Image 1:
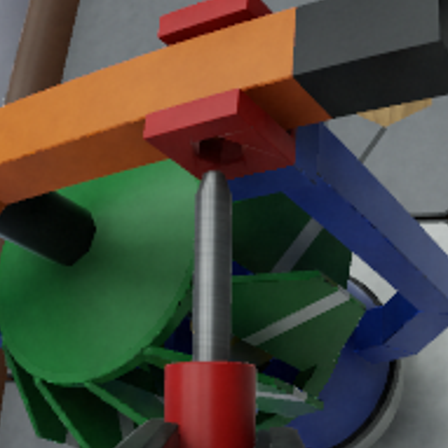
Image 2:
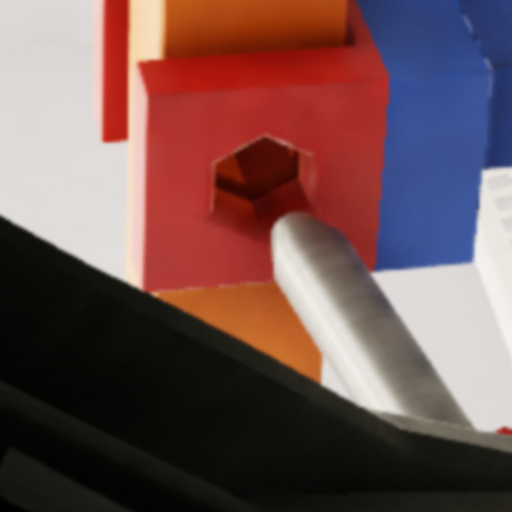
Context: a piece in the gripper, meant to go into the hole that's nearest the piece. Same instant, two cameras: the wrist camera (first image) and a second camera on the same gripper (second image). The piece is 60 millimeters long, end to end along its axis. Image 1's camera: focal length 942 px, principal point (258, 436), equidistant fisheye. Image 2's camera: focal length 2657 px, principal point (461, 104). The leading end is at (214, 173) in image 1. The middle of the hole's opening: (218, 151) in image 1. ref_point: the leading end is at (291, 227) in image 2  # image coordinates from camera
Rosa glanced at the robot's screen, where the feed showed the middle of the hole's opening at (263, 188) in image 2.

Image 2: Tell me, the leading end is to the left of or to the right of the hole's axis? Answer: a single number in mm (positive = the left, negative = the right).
-1
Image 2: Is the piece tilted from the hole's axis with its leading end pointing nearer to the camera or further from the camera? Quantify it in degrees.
Nearer, 5 deg
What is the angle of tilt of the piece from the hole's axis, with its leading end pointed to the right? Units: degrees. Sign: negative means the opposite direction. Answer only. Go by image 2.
-9
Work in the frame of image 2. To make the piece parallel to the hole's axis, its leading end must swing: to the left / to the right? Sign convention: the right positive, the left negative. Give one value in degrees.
9
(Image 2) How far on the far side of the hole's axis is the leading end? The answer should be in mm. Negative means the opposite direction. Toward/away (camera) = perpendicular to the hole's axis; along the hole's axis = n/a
2
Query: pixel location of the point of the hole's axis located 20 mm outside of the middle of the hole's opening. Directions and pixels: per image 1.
(208, 263)
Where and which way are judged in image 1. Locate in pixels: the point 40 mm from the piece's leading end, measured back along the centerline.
(211, 416)
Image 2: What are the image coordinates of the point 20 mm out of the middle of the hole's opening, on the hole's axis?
(322, 354)
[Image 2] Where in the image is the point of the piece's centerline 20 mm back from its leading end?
(401, 397)
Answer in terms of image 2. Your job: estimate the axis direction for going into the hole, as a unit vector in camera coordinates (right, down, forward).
[-0.26, -0.54, 0.80]
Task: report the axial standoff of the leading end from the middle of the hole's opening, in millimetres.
3 mm
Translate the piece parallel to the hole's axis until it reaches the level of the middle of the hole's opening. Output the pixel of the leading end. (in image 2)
(283, 205)
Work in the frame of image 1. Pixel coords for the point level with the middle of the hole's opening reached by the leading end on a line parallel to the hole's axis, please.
(215, 157)
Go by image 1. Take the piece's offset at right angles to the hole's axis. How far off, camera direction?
2 mm too far from the camera.
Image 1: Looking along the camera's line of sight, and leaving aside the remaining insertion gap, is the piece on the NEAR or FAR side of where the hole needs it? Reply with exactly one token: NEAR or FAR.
FAR
